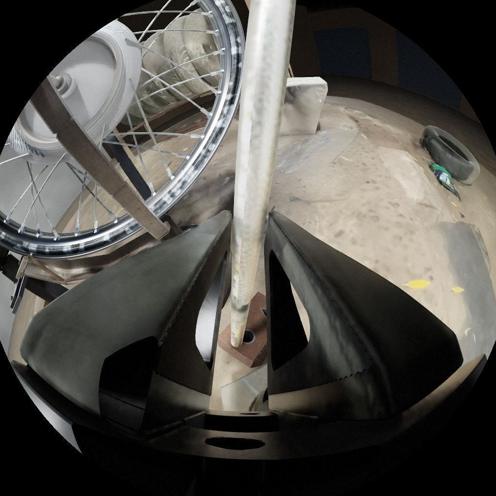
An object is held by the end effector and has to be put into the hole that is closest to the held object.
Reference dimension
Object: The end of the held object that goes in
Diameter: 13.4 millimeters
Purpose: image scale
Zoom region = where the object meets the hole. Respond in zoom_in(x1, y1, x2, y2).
zoom_in(190, 290, 290, 390)
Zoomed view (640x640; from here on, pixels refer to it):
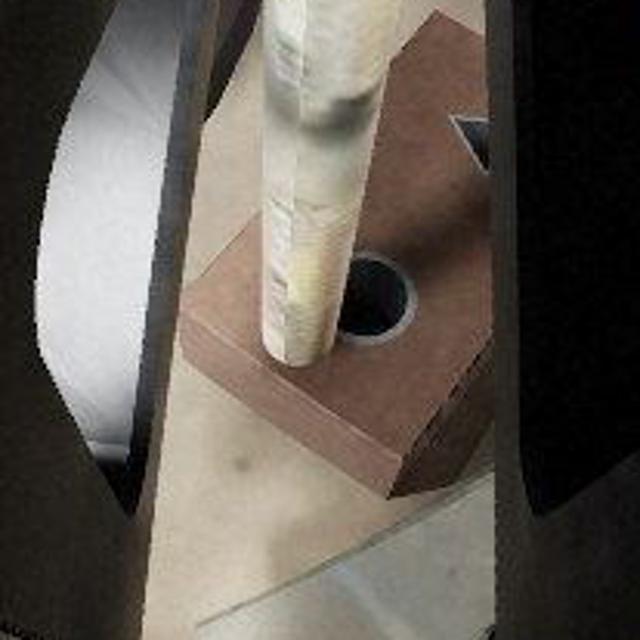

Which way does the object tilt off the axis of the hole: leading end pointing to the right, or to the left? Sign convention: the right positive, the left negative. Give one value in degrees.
-1

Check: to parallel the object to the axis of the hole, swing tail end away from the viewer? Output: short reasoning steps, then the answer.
If it were straight, the object would be seen about 21° from end-on
It's seen about 16° from end-on
Its tail end leans 21 - 16 = 5° toward the viewer, so its leading end points away from the viewer
So: Yes

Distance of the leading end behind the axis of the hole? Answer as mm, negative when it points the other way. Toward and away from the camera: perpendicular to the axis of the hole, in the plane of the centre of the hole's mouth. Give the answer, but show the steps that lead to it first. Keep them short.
Leading end at [298, 332], hole at [364, 297]
Gap along the axis ≈ 0.6 mm
Pushed straight in, it lands at [298, 333]
Its miss has a component of 46.0 px toward the viewer
Scale that way ≈ 4.78 px/mm
Offset = 46.0 / 4.78 = 9.6 mm
So: -9.6
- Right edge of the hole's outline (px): [407, 303]
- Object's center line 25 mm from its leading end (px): [303, 292]
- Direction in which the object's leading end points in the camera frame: [-0.09, 0.71, 0.70]
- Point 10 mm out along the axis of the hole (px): [368, 276]
